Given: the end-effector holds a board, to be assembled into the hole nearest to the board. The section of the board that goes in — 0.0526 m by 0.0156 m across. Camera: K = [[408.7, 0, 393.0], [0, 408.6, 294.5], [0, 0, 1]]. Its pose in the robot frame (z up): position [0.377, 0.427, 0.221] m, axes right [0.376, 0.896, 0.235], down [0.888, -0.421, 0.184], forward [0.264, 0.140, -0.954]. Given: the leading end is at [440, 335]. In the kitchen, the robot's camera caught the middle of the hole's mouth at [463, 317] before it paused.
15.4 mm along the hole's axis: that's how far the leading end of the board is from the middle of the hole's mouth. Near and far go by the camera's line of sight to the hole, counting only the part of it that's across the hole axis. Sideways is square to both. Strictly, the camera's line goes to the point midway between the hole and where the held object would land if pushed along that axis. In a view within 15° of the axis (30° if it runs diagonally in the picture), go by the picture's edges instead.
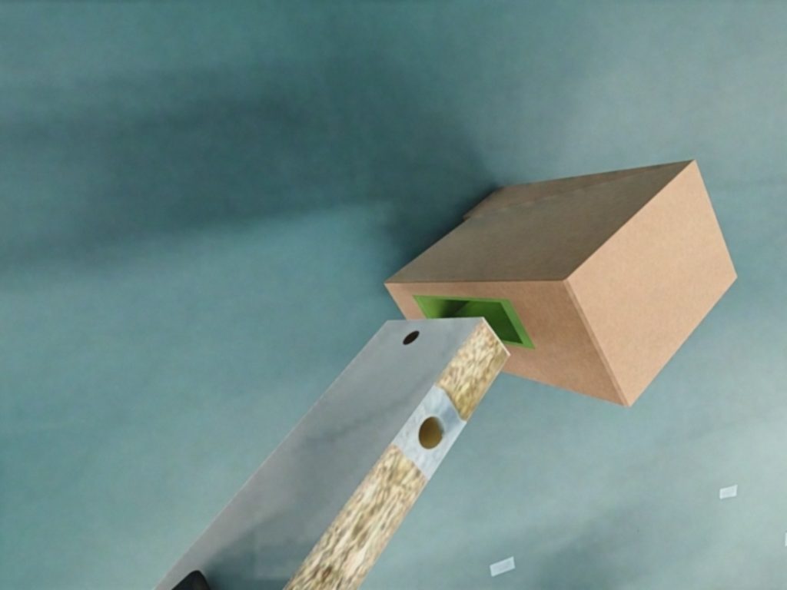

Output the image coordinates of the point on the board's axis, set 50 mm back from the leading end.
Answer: [345, 456]
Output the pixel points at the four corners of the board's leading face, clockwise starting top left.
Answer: [387, 320], [482, 317], [510, 354], [410, 347]
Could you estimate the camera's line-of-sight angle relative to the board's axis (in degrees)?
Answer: 64°
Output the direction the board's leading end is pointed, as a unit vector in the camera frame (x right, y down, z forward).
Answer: [0.60, -0.67, 0.44]
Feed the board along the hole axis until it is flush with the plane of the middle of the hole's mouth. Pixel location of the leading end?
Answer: [470, 309]
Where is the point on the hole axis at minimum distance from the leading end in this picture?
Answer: [434, 342]
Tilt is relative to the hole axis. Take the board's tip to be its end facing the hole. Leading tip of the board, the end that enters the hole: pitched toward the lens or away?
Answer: Away
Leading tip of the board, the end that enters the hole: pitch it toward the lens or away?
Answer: Toward the lens
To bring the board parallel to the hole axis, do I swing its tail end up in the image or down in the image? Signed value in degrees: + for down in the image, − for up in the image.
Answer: -10
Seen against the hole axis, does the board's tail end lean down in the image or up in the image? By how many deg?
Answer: down, 10°
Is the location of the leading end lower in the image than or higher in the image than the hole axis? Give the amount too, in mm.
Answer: higher, 0.7 mm
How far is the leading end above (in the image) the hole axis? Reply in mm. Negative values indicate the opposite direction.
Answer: 0.7
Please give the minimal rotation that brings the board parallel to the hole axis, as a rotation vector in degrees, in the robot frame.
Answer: [9, 0, -7]
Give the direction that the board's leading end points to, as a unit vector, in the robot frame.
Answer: [-0.25, 0.88, -0.40]
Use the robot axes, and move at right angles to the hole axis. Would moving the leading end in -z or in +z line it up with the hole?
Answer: -z
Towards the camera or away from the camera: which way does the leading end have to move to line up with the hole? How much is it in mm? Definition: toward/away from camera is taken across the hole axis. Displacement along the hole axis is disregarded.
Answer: away, 9.2 mm
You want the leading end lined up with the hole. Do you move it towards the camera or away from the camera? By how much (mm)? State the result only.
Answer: away, 9.2 mm
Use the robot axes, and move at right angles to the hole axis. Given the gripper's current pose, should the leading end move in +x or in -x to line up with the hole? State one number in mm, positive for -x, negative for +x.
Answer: -5.0
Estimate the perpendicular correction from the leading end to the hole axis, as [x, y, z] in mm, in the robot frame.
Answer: [5.0, -1.3, -7.7]
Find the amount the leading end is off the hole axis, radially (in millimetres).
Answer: 9.3 mm
